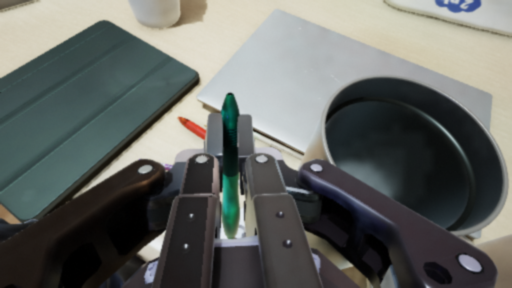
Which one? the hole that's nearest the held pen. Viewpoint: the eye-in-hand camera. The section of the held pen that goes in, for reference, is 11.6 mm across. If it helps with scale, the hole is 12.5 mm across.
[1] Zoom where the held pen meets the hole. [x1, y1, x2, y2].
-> [180, 188, 280, 288]
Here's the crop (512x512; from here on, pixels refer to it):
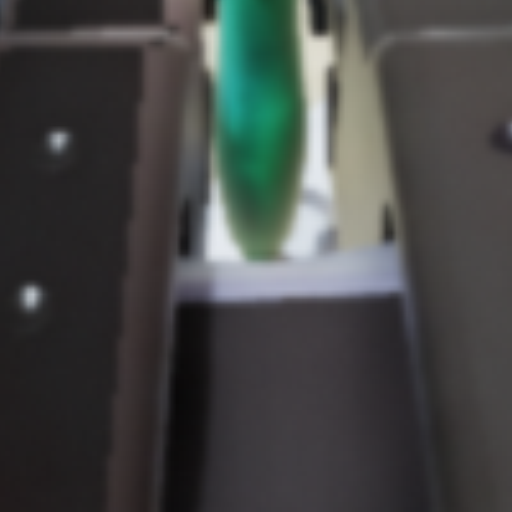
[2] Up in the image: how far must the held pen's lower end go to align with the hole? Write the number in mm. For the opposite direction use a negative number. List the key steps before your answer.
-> Bottom at [261, 248], hole at [300, 221]
Gap along the axis ≈ 20.1 mm
Pushed straight in, it lands at [260, 274]
Its miss has a component of 53.1 px down in the image
Scale that way ≈ 5.8 px/mm
Offset = 53.1 / 5.8 = 9.2 mm
=> 9.2
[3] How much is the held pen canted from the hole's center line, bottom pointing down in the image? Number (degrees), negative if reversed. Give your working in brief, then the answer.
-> Bottom at [261, 248]
50 mm back along its center line: [260, 82]
If it were straight, that would be at [262, 165]
The difference has a component of 85.6 px up in the image
At about 7.28 px/mm, that's 85.6 / 7.28 = 11.8 mm
Its top leans asin(11.8 / 50) = 14° that way, so its bottom points down in the image
=> 14
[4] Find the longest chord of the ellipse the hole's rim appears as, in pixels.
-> 71
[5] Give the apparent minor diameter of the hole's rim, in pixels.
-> 69
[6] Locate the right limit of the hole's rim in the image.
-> [335, 222]
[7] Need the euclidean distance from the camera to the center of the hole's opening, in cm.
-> 26.3 cm
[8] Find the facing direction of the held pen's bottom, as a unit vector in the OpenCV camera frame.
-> [-0.06, 0.70, 0.71]
